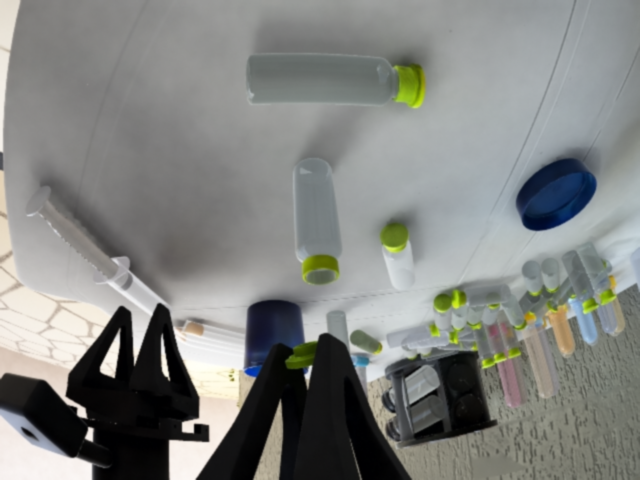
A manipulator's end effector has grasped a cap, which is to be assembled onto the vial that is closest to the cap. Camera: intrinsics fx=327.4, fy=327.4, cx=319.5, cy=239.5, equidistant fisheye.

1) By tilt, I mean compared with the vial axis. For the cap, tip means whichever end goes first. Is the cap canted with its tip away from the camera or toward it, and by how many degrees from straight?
Tip toward the camera, 24°
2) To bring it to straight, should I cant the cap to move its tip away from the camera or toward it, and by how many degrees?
Tip away from the camera, 24°
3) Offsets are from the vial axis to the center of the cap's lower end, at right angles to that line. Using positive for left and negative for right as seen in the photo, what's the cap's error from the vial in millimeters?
+8 mm
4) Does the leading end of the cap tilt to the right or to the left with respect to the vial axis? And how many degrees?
left, 11 deg
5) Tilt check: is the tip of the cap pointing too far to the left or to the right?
left
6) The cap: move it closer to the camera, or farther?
Closer
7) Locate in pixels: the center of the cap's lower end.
[305, 344]
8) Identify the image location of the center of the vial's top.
[321, 277]
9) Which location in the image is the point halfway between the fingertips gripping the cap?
[308, 342]
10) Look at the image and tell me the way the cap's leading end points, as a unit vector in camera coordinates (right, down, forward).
[-0.27, -0.95, 0.17]
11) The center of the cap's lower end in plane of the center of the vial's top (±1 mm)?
no
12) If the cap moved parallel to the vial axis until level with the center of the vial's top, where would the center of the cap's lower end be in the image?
[301, 282]
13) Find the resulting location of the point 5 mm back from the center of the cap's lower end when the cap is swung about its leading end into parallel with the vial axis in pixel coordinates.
[306, 357]
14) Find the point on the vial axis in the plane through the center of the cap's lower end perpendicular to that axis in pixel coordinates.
[326, 339]
